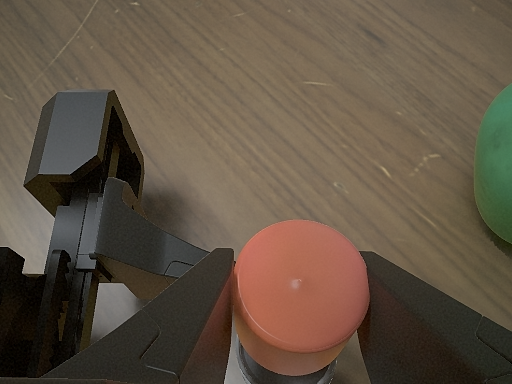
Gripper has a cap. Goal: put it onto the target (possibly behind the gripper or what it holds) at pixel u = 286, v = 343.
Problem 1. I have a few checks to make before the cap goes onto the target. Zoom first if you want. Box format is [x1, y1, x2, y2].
[170, 144, 410, 384]
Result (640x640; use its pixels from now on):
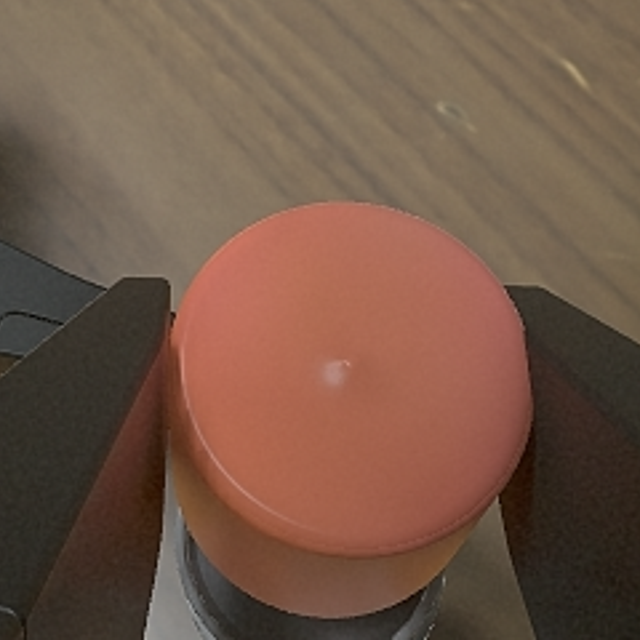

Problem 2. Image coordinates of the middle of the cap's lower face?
(325, 455)

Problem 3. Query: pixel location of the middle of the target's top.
(309, 532)

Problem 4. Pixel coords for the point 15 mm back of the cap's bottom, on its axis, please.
(340, 404)

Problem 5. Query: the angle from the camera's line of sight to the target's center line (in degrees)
8

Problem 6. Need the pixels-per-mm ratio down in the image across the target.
11.5

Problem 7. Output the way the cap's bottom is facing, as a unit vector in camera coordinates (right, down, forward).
[-0.01, 0.49, 0.87]

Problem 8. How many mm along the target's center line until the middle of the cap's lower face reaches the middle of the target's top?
Can't tell exactly when looking along the axis: about 0 to 13 mm. A look from the side would settle it.

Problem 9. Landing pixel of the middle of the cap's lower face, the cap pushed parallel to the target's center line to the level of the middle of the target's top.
(325, 465)

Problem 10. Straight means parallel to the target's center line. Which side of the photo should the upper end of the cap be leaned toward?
The left.

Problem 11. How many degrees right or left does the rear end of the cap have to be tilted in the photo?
5° left.

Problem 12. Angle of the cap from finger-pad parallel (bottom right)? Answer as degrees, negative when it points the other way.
1

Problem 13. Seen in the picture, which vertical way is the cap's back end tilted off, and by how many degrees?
Up, 4°

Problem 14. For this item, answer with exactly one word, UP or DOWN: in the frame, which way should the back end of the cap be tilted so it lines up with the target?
DOWN

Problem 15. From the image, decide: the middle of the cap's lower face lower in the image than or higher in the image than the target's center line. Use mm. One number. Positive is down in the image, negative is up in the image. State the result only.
-5.9

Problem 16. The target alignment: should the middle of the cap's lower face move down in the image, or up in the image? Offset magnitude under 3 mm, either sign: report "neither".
Down

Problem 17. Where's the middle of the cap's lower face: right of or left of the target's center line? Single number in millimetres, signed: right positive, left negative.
1.6

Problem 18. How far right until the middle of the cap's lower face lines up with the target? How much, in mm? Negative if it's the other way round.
-1.6
